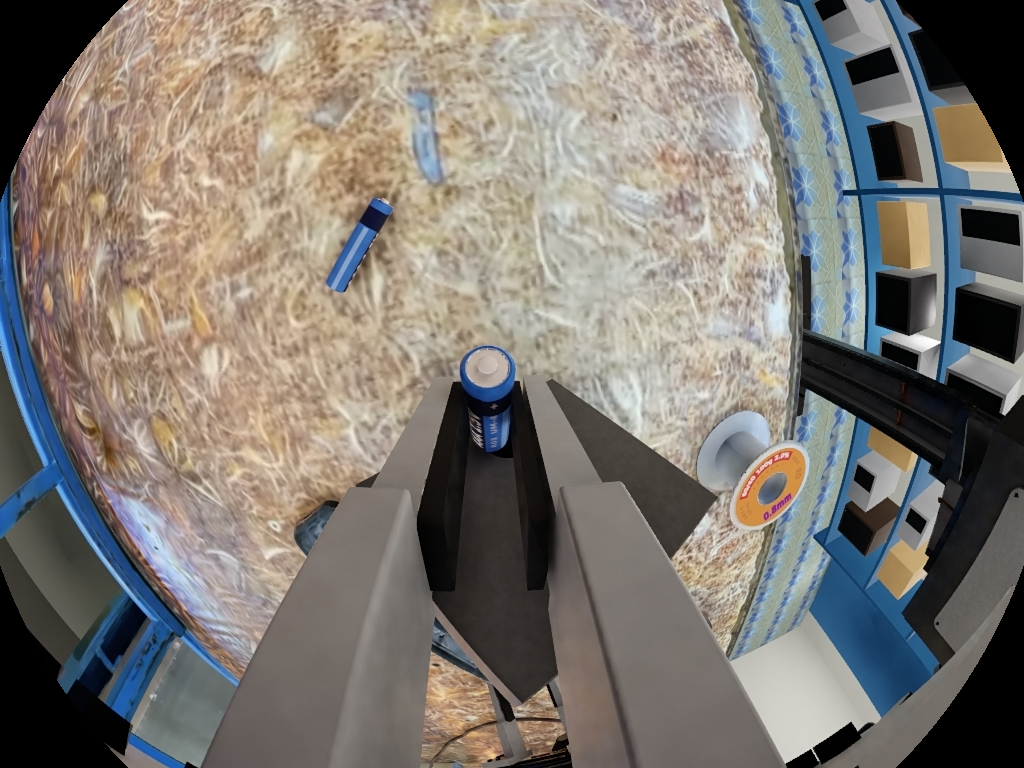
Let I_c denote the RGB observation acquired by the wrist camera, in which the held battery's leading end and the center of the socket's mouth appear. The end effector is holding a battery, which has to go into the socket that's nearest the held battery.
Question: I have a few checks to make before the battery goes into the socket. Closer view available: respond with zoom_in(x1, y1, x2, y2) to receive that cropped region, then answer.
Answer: zoom_in(380, 280, 590, 490)
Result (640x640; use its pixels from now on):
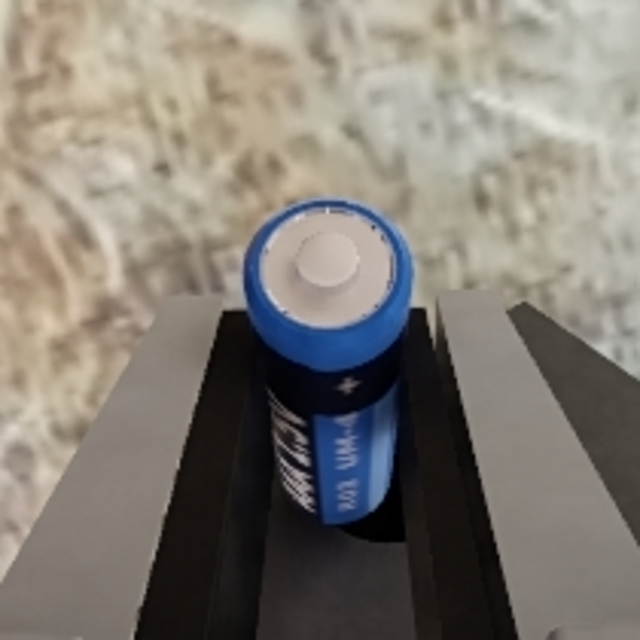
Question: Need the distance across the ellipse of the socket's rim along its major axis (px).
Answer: 139 px
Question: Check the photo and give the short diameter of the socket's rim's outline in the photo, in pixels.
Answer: 102 px
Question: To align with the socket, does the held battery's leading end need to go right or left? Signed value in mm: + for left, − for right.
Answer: -5
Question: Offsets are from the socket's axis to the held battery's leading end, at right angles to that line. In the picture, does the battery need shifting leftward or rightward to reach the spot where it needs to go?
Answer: It needs shifting rightward.
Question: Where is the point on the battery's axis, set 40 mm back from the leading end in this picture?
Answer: (328,279)
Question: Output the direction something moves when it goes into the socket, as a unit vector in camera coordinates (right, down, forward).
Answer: [-0.04, 0.77, 0.63]
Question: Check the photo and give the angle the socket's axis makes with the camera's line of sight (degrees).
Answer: 42.1 degrees
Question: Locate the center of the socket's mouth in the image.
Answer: (386,489)
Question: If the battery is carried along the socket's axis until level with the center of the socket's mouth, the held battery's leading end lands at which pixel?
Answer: (335,490)
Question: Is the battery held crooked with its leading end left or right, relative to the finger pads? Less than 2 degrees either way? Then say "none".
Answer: none
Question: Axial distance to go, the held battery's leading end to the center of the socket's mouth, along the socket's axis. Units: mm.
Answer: 2 mm
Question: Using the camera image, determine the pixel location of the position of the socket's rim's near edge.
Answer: (386,543)
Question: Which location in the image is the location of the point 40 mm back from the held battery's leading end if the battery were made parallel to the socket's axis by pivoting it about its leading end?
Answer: (335,83)
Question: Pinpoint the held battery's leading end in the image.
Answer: (335,473)
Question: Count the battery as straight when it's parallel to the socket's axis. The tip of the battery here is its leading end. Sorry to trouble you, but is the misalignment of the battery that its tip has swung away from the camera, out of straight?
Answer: Yes
